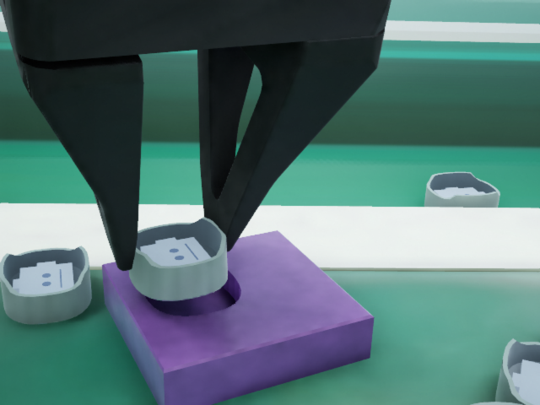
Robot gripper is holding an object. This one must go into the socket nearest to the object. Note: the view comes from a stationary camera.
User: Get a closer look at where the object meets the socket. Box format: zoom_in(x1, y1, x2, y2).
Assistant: zoom_in(30, 140, 270, 380)
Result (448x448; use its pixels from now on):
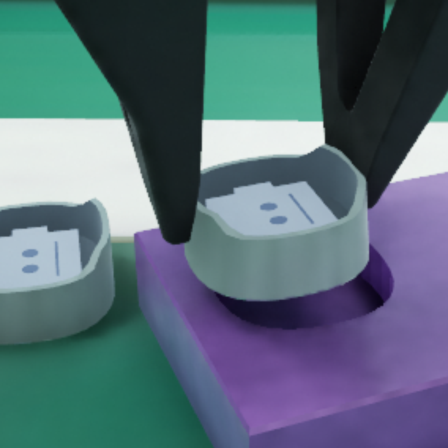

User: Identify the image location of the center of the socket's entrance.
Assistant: (299, 272)

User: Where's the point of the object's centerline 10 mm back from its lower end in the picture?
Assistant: (272, 190)

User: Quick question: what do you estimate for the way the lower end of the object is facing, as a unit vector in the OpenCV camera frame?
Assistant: [0.01, 0.93, 0.36]

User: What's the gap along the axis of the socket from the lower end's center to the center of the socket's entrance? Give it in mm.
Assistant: 4.8 mm

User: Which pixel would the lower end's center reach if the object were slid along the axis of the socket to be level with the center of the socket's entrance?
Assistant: (277, 282)

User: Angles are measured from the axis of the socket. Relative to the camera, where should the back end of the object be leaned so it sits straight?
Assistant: Toward the camera

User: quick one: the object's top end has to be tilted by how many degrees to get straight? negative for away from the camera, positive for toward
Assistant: +3°

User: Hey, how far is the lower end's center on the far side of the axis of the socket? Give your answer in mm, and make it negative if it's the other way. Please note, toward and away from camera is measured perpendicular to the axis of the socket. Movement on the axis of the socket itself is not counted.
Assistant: -2.5

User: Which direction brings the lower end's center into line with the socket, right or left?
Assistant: Right

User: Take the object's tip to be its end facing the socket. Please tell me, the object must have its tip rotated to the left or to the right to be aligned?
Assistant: To the left.

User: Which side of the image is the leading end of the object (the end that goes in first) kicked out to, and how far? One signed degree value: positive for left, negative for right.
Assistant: -2°
